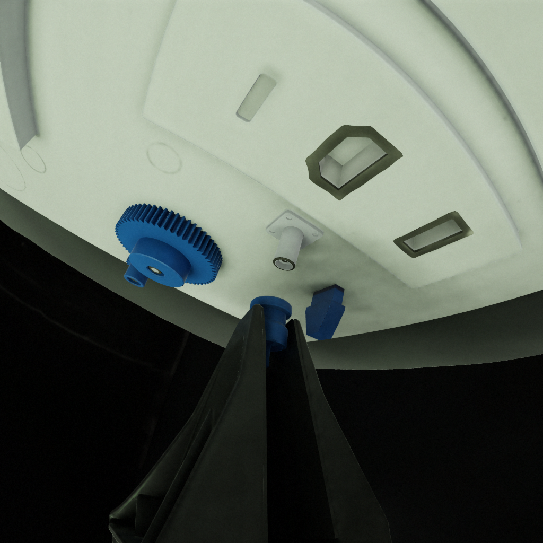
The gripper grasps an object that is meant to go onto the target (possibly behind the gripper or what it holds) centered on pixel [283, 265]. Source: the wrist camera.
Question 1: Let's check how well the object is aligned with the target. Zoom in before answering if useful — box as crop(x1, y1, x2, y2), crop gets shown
crop(220, 250, 350, 380)
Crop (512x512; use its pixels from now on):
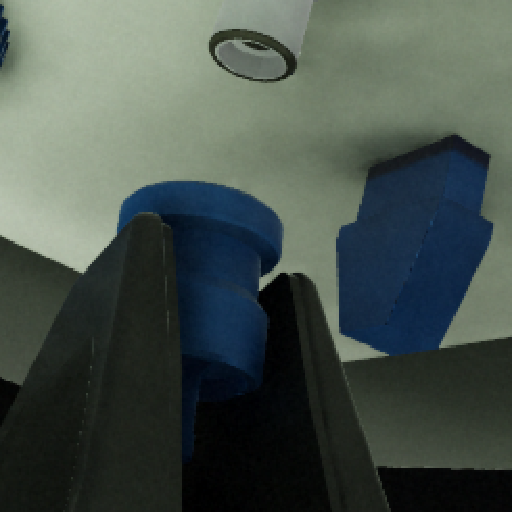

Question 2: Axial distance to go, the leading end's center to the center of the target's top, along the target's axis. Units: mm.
15 mm

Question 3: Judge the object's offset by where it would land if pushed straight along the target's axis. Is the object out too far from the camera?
Yes

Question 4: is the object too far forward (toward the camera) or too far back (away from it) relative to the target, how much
too far back, 4 mm

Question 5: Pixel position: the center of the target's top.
(251, 60)

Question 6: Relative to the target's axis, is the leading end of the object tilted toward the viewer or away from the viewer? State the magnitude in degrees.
6° away

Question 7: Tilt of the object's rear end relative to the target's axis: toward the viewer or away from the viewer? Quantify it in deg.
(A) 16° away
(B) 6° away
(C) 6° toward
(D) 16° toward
C

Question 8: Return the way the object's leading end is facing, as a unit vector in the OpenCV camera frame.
[0.13, -0.83, 0.55]

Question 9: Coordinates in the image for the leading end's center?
(202, 217)

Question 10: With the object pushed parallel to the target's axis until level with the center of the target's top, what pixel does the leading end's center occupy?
(244, 78)

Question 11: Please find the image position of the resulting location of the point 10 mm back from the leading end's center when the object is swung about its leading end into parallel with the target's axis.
(171, 320)

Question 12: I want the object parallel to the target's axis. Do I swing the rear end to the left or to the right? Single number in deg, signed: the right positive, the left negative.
-8

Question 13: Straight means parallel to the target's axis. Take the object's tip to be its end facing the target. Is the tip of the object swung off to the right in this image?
No.

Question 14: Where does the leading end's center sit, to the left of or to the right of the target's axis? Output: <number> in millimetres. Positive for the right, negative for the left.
0

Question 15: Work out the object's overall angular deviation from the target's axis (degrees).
10
